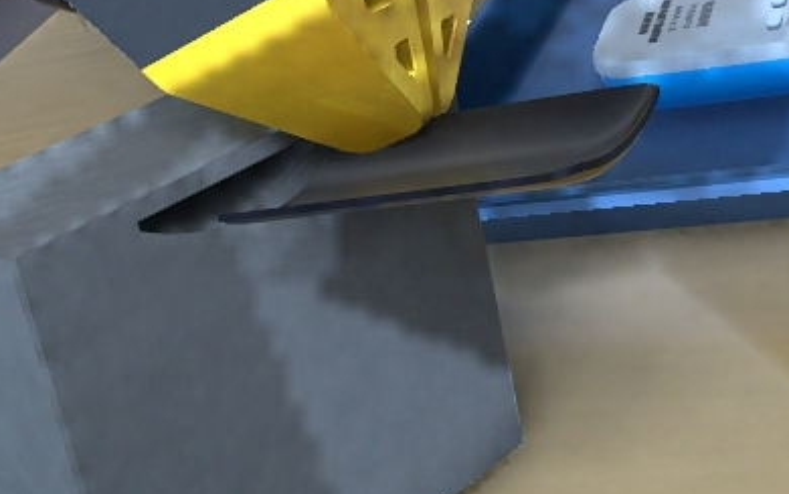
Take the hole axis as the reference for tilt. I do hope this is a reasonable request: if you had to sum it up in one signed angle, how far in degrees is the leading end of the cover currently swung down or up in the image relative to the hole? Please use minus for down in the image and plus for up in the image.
-13°
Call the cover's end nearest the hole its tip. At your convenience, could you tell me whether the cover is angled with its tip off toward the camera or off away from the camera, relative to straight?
Toward
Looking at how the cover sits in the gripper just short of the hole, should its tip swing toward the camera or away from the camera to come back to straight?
Its tip should swing 11° away from the camera.
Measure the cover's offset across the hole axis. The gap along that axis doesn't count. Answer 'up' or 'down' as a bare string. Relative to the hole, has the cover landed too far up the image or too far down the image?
up
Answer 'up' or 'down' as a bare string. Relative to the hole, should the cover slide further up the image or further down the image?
down
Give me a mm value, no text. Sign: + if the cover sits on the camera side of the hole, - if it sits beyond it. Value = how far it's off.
-5
